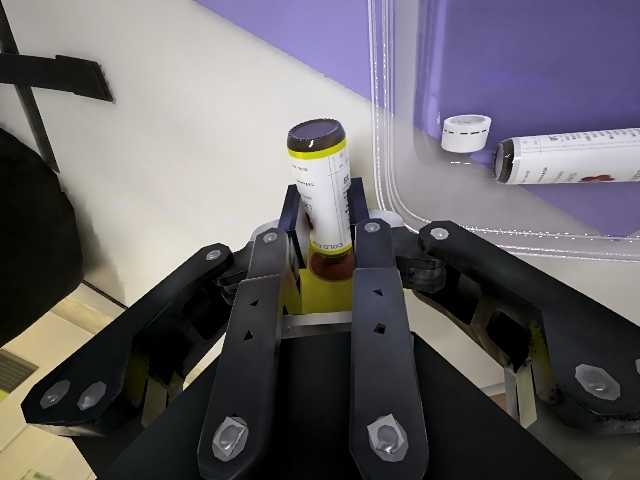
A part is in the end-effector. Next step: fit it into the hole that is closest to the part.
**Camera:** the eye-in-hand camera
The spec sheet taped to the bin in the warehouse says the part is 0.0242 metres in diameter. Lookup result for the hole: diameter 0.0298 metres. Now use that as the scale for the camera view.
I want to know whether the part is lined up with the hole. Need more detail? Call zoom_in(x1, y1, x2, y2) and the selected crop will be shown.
zoom_in(170, 50, 450, 330)
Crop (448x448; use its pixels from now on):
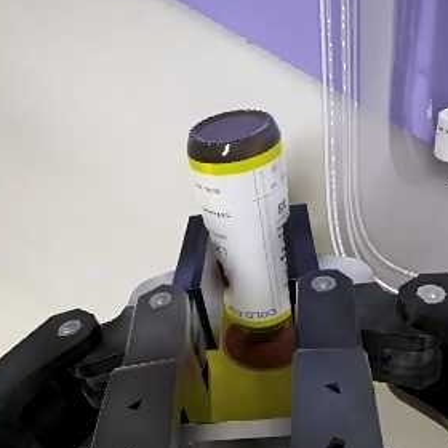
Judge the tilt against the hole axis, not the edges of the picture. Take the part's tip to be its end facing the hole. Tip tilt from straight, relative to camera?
6° away from the camera.
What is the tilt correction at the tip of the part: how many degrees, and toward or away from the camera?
6° toward the camera
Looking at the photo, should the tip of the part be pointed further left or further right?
It should be pointed further left.
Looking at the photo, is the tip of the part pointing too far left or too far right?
It's pointing too far right.
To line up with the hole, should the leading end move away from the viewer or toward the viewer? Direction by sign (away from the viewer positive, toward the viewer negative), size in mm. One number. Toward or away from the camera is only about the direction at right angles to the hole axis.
-4.0
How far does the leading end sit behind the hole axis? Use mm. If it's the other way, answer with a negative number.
4.0
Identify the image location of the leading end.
(265, 323)
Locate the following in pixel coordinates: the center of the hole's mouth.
(267, 337)
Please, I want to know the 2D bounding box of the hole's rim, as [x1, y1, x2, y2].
[225, 311, 309, 368]
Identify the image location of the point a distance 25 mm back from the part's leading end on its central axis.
(255, 269)
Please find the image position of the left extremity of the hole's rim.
(225, 342)
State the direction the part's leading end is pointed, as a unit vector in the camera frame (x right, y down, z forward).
[0.16, 0.72, 0.68]
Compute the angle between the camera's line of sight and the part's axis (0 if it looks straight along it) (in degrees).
44 degrees
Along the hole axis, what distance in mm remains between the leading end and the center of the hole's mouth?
3.2 mm
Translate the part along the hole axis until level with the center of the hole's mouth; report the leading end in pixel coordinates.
(266, 330)
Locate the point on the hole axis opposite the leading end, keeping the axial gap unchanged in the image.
(266, 330)
